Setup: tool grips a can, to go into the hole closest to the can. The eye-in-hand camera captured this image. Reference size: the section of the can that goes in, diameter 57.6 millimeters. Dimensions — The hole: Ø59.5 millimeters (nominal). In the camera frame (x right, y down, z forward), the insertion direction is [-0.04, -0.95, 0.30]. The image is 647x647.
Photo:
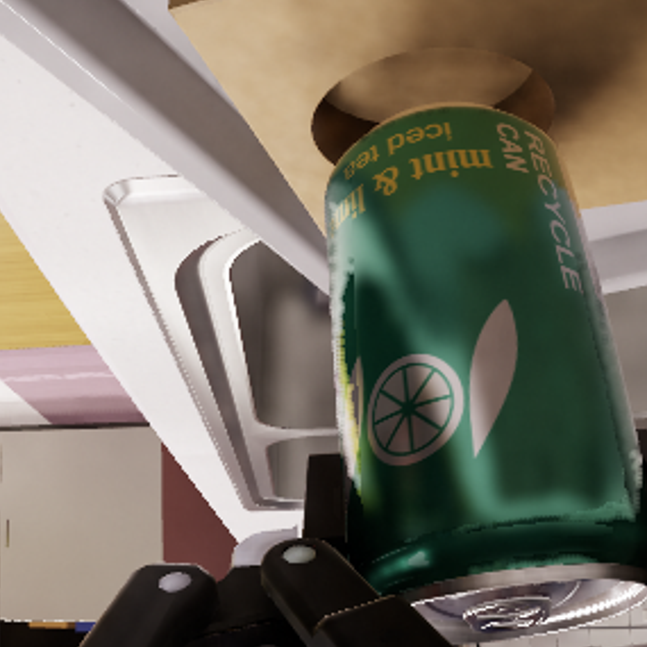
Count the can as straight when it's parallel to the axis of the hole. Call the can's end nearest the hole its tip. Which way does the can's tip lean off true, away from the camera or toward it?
Away
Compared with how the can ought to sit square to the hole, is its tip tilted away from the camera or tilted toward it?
Away from the camera
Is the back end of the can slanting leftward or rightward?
It slants rightward.
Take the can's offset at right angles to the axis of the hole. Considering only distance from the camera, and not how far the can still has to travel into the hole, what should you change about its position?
Move it closer to the camera
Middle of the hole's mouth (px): [434, 124]
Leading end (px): [442, 170]
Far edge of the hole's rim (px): [442, 183]
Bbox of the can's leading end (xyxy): [344, 98, 538, 231]
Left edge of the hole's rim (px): [313, 141]
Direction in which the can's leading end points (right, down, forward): [-0.03, -0.88, 0.48]
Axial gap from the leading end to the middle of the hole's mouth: 12 mm
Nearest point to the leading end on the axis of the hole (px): [439, 164]
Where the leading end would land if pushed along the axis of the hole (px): [436, 130]
